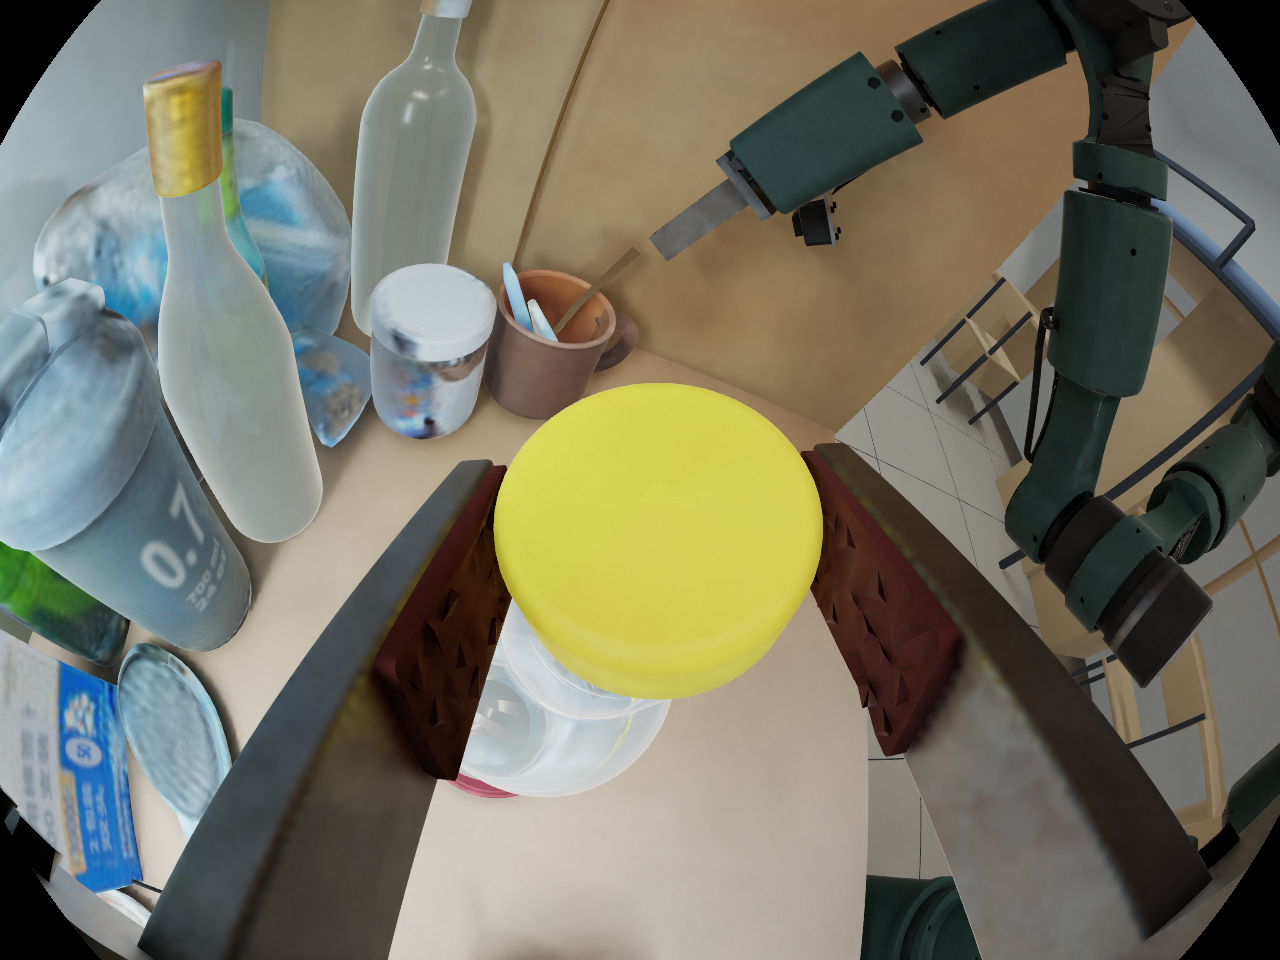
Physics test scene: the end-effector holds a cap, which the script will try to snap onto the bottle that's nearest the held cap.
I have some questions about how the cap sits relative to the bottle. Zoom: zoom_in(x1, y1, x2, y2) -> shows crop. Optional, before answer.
zoom_in(370, 350, 820, 800)
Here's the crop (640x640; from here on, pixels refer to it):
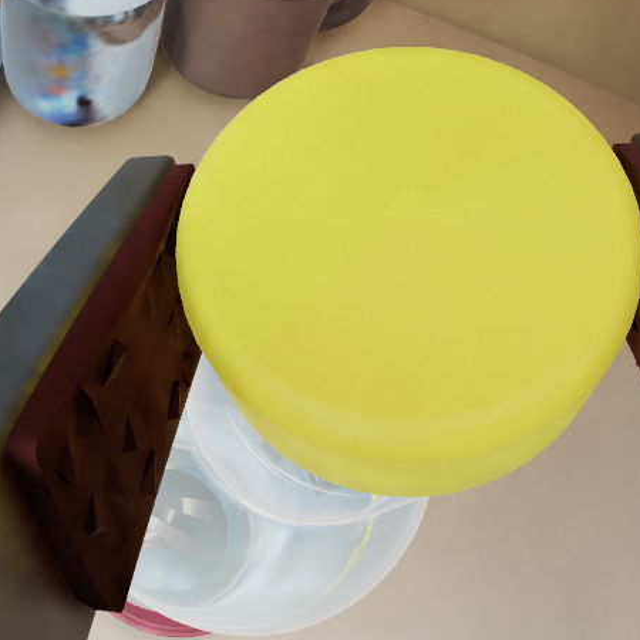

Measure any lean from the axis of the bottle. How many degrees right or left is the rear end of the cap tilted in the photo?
24° left.

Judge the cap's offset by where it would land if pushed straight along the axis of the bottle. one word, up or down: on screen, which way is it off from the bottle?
up

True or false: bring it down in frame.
True

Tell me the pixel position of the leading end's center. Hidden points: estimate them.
(409, 299)

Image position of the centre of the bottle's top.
(353, 361)

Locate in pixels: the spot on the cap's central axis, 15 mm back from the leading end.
(410, 222)

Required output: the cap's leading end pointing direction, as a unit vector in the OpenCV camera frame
[0.03, 0.56, 0.83]

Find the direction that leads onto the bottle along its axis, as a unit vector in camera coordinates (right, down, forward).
[-0.38, 0.53, 0.76]

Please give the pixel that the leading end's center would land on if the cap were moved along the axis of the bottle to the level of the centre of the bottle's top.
(351, 355)

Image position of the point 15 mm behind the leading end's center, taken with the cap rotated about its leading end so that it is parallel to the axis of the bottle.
(481, 227)

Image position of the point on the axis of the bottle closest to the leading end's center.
(412, 305)
